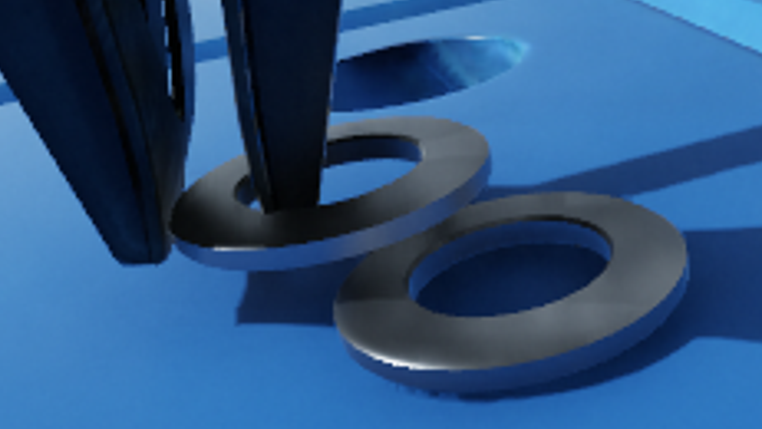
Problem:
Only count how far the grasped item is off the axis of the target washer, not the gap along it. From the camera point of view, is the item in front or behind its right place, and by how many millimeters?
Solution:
Behind, 14.9 mm

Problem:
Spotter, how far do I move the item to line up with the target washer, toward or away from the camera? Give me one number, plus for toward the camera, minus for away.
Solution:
+14.9 mm

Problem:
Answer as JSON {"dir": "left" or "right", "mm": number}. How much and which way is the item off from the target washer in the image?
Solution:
{"dir": "left", "mm": 13.3}

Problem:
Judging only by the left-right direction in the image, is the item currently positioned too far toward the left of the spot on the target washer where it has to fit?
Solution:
Yes

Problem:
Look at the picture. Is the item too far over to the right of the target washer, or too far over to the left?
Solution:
left
